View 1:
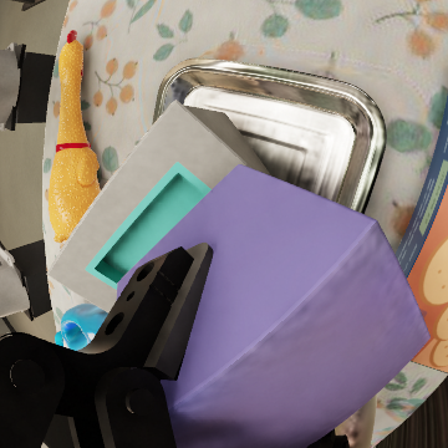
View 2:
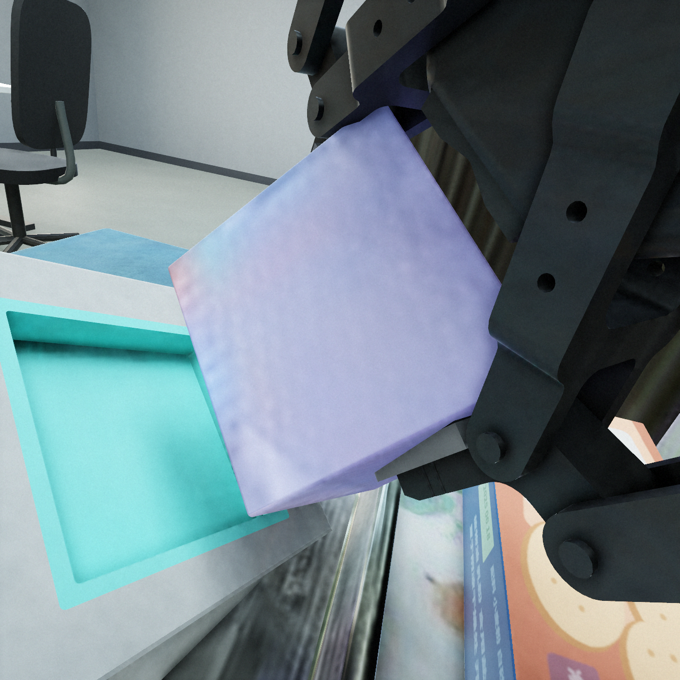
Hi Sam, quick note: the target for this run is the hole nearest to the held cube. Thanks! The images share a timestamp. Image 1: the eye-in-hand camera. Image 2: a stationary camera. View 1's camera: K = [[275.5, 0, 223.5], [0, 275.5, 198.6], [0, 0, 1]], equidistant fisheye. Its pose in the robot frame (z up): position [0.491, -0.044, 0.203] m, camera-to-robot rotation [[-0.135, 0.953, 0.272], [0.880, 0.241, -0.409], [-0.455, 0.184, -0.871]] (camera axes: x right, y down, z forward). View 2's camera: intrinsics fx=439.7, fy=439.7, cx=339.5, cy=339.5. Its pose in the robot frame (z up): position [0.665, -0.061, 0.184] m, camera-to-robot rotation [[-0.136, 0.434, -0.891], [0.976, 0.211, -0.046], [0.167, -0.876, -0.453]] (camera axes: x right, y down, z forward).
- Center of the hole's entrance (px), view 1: [184, 260]
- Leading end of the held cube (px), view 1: [232, 272]
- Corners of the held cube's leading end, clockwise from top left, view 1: [234, 157], [324, 258], [231, 350], [116, 282]
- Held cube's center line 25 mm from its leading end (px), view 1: [255, 305]
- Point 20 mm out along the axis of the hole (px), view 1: [189, 281]
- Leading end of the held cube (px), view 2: [283, 393]
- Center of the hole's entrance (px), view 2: [162, 424]
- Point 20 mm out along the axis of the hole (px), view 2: [206, 393]
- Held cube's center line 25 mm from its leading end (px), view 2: [349, 353]
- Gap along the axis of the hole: 3.12 cm
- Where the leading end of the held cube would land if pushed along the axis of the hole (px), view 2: [216, 437]
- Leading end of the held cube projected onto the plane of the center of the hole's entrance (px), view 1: [217, 241]
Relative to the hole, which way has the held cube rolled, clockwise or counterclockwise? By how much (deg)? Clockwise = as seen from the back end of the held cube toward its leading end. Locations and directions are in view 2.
4° clockwise
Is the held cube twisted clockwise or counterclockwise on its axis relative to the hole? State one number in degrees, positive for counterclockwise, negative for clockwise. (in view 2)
-4
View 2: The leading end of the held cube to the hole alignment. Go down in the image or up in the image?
Up
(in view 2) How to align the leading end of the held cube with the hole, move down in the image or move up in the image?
Up
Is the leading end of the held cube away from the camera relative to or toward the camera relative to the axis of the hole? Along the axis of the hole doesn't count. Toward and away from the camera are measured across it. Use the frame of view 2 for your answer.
Away
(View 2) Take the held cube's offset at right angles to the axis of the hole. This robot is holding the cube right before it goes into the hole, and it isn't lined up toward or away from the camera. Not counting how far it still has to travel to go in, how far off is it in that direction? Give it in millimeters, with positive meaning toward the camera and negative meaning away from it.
-15.8 mm
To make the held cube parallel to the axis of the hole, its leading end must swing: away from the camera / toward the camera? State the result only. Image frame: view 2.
Away
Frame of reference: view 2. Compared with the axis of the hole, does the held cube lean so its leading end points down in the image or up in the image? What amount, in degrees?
2° up
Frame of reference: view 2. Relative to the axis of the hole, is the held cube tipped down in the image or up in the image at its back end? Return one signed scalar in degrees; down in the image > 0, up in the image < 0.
+2
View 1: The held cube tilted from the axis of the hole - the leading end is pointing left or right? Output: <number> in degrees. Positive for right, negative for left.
-4
